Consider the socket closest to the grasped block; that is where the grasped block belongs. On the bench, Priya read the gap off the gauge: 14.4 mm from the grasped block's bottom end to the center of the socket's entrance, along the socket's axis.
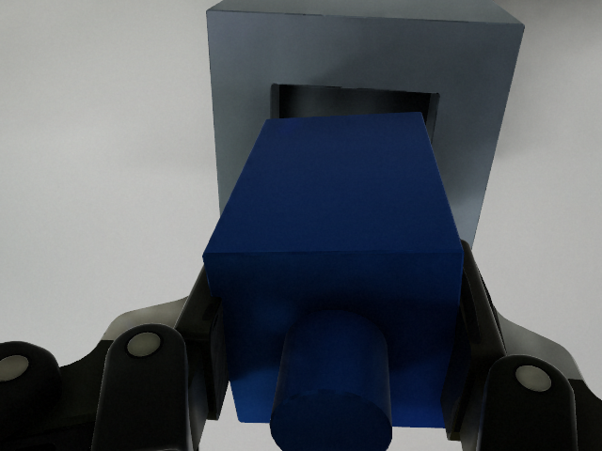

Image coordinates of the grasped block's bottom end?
(345, 185)

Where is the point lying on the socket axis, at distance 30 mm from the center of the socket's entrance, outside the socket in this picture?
(343, 210)

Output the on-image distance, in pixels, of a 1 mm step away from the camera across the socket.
2.8

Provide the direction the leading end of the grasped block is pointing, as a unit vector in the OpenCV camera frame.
[0.10, -0.51, 0.85]

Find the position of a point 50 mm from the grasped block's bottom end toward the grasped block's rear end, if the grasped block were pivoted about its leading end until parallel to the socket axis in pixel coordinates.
(334, 286)

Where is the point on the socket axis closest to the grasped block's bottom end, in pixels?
(345, 185)

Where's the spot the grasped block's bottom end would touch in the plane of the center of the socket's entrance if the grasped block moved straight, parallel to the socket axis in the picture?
(347, 165)

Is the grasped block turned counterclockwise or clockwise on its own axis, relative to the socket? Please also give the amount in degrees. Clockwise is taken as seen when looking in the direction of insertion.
Counterclockwise, 6.2°

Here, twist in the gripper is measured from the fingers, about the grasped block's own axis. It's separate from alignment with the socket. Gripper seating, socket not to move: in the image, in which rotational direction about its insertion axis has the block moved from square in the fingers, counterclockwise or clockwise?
Counterclockwise

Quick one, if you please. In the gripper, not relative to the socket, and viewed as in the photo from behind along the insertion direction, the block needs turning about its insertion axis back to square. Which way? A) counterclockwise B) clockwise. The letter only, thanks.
B

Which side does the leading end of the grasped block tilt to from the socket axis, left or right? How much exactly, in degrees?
Left, 1.0°

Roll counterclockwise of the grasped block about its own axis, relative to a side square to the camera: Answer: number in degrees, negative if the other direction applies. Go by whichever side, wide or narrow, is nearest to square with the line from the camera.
5.4
